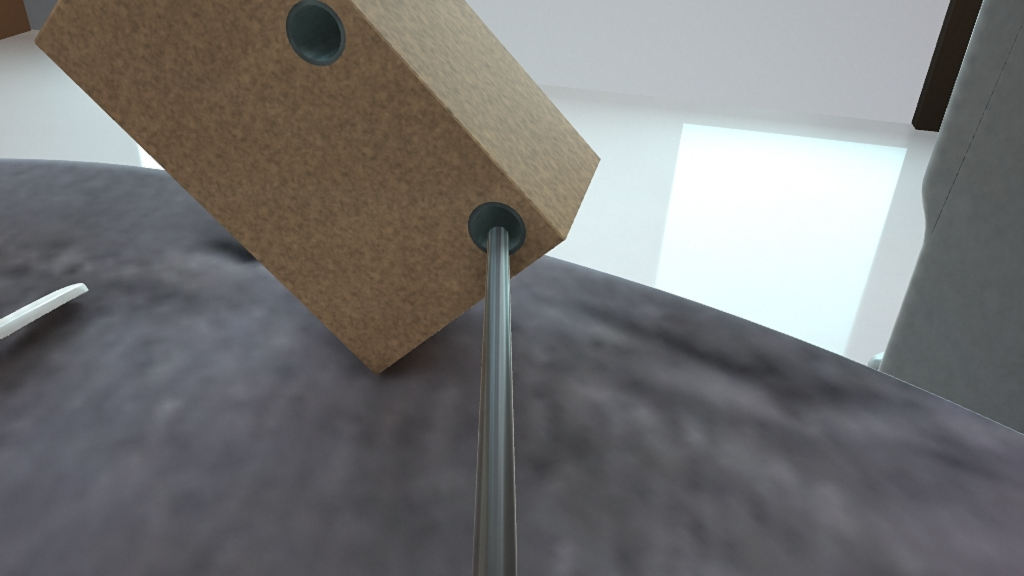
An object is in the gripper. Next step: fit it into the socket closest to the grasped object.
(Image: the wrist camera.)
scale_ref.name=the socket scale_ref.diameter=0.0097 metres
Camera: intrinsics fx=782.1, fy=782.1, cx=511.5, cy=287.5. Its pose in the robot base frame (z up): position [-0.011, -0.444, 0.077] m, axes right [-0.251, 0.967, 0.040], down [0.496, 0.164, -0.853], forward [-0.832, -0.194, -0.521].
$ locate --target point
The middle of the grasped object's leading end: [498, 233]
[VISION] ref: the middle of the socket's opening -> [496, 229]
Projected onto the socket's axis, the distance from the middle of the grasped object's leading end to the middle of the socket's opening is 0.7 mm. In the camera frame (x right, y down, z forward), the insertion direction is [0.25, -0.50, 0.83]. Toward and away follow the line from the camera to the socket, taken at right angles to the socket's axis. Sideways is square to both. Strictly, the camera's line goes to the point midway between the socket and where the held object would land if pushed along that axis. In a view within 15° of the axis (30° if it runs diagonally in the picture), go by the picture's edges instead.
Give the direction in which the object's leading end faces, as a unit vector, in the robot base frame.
[-0.97, -0.26, -0.01]

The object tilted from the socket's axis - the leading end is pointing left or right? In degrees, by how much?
left, 13 deg

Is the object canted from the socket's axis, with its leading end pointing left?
yes

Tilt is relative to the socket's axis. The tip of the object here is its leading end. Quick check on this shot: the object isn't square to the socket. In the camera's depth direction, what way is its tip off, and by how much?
Away from the camera, 7°

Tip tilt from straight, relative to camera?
7° away from the camera.

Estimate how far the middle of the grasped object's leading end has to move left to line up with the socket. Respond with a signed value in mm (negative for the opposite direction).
0.6

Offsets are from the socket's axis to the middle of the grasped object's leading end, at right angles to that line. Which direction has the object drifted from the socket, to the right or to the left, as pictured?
It has drifted to the right.

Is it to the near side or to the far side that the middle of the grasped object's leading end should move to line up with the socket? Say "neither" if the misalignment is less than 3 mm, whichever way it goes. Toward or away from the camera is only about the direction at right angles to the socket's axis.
neither

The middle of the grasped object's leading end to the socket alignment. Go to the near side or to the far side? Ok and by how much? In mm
near side, 0.1 mm

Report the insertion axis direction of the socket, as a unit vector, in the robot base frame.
[-1.00, 0.00, 0.00]
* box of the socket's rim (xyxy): [472, 206, 521, 252]
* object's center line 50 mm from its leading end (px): [496, 398]
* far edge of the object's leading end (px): [493, 241]
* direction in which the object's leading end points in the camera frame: [-0.01, -0.51, 0.86]
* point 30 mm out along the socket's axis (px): [446, 311]
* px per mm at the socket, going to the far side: 4.5
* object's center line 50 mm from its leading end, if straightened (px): [401, 392]
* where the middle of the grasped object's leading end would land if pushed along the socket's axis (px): [499, 231]
